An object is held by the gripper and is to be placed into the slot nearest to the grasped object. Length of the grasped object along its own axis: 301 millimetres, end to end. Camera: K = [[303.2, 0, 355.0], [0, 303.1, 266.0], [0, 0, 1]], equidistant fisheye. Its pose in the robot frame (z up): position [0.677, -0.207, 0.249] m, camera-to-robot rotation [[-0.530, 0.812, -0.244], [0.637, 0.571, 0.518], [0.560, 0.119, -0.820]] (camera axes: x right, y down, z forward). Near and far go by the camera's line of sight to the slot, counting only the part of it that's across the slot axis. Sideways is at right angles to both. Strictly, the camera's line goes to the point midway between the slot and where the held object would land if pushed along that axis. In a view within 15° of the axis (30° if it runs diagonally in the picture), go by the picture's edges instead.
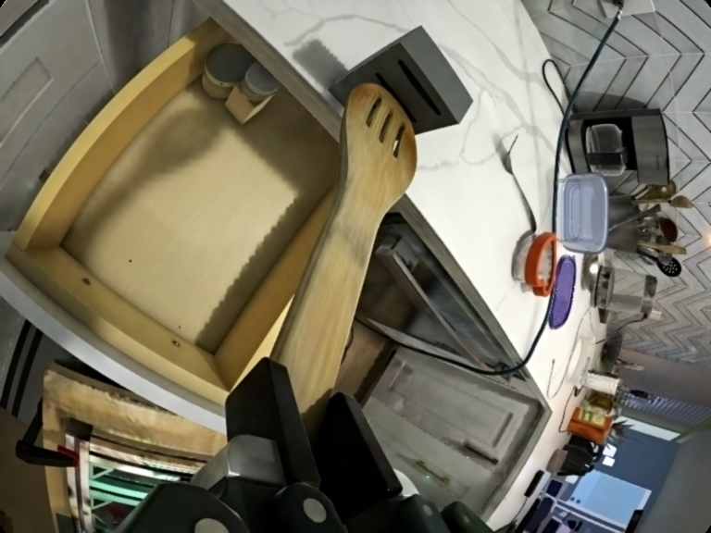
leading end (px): (395, 101)
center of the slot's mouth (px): (395, 98)
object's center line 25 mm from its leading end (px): (390, 116)
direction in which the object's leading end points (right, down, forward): [0.24, -0.80, 0.54]
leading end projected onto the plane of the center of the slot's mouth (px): (396, 100)
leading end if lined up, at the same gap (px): (394, 99)
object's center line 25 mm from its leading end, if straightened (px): (378, 121)
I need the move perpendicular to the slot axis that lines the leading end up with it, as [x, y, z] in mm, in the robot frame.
[0.0, -1.5, 0.1]
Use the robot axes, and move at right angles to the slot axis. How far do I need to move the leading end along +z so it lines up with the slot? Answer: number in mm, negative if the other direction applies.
0
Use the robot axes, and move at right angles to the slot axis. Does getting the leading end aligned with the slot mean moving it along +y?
no
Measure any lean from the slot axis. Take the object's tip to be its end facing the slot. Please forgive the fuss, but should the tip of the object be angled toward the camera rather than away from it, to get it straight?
Yes
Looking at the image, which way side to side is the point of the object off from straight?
Left
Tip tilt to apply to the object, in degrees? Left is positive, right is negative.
-8°
